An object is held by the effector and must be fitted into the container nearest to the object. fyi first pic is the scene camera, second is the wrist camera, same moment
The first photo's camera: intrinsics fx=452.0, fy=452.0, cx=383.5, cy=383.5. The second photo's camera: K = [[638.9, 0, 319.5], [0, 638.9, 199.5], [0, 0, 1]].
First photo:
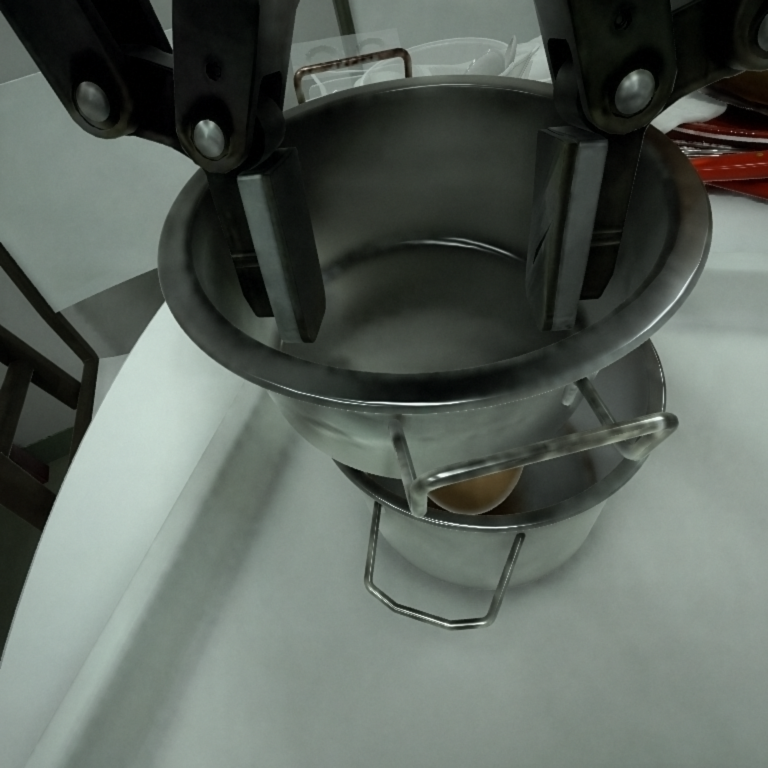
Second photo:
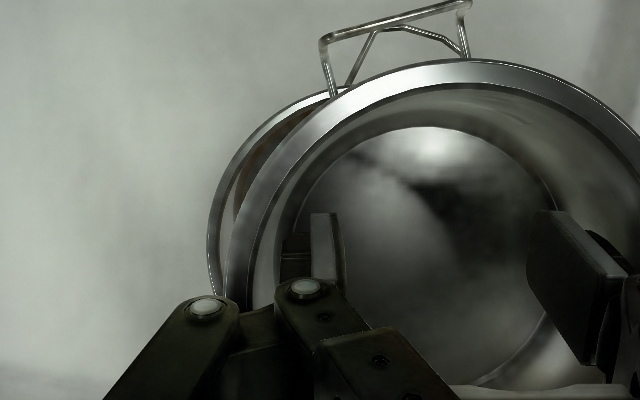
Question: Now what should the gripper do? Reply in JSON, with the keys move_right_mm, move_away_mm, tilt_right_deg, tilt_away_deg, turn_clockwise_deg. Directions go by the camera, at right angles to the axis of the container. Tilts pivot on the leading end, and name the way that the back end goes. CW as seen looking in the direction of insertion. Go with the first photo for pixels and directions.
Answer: {"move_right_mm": 13.5, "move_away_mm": -1.6, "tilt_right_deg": -3, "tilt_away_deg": 3, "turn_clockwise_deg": 0}
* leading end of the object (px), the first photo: (424, 339)
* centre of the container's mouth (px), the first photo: (475, 363)
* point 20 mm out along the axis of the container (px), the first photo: (474, 312)
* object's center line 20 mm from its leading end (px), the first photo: (421, 284)
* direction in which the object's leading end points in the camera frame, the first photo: [0.11, 0.58, 0.81]
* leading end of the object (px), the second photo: (422, 260)
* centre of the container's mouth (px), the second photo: (370, 248)
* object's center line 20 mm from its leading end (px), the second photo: (437, 275)
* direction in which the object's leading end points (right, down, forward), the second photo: [-0.02, -0.09, 1.00]
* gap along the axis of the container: 10.1 mm
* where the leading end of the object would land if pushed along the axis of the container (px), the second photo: (414, 252)
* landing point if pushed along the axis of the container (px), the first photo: (427, 363)
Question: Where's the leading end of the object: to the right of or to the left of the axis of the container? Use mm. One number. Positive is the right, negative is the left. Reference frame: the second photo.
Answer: 13.5
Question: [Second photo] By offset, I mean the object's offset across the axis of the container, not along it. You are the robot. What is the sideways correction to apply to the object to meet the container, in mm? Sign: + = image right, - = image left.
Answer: -13.5 mm
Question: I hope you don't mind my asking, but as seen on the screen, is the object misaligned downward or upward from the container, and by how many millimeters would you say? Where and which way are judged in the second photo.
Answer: Downward, 1.6 mm
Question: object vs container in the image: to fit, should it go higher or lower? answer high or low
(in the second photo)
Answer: high
